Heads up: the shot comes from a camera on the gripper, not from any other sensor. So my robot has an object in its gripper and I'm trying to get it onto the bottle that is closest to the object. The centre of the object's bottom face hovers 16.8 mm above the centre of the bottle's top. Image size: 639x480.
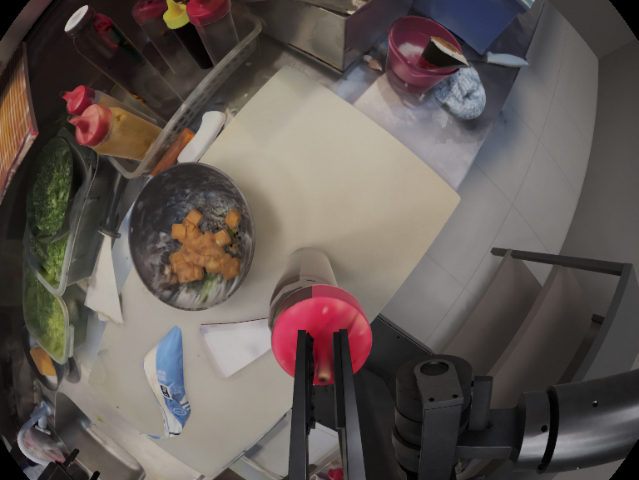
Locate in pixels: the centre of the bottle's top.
(305, 322)
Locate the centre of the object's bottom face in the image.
(320, 329)
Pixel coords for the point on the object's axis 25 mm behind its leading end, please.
(321, 346)
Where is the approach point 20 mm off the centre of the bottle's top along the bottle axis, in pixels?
(305, 333)
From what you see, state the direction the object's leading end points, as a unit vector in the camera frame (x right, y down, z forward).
[-0.02, -0.05, 1.00]
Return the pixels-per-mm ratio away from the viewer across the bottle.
1.3
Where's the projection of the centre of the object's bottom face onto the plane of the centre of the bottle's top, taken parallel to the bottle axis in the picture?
(320, 321)
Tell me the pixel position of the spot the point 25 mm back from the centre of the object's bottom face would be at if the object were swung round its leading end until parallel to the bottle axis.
(322, 346)
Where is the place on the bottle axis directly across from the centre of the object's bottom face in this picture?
(305, 331)
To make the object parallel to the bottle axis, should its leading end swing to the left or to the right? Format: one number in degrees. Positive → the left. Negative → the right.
0
